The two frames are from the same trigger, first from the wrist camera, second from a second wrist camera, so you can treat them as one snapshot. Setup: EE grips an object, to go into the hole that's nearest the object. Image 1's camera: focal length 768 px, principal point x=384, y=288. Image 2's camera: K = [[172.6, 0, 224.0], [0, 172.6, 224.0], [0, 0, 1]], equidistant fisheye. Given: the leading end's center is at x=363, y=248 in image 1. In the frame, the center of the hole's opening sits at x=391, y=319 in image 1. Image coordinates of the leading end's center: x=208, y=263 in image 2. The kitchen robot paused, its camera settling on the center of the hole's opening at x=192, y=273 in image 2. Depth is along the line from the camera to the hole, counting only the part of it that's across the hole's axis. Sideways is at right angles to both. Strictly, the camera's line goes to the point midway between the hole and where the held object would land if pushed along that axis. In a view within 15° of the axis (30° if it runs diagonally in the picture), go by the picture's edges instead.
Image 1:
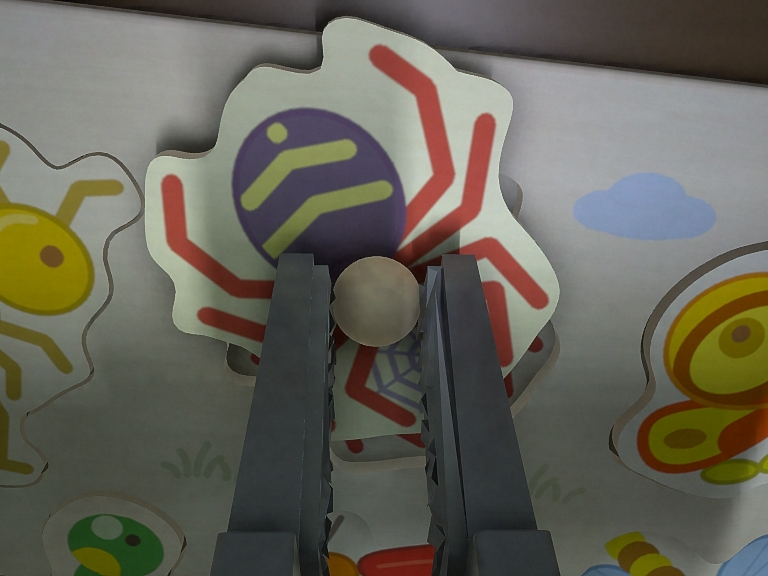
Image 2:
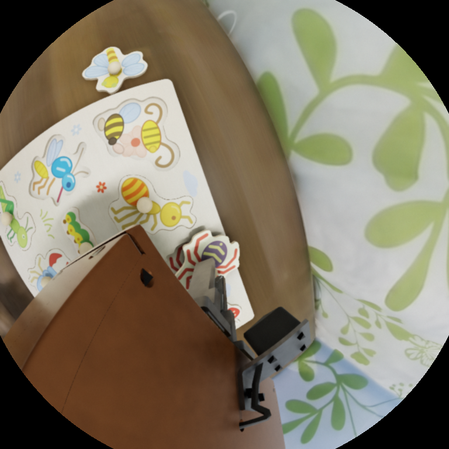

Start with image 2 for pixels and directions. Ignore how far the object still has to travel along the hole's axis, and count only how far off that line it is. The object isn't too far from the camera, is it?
No, it isn't.
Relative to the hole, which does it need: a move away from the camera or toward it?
away
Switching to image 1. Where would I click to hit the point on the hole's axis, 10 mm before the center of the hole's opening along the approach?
x=394, y=347
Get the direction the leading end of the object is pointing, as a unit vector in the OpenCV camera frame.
[-0.04, -0.41, 0.91]
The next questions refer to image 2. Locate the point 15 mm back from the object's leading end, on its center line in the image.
x=215, y=270
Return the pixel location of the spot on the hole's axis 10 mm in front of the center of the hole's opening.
x=195, y=277
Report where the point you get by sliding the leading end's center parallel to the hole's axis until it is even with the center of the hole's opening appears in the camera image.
x=204, y=259
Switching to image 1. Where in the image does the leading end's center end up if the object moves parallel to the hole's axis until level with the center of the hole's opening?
x=361, y=224
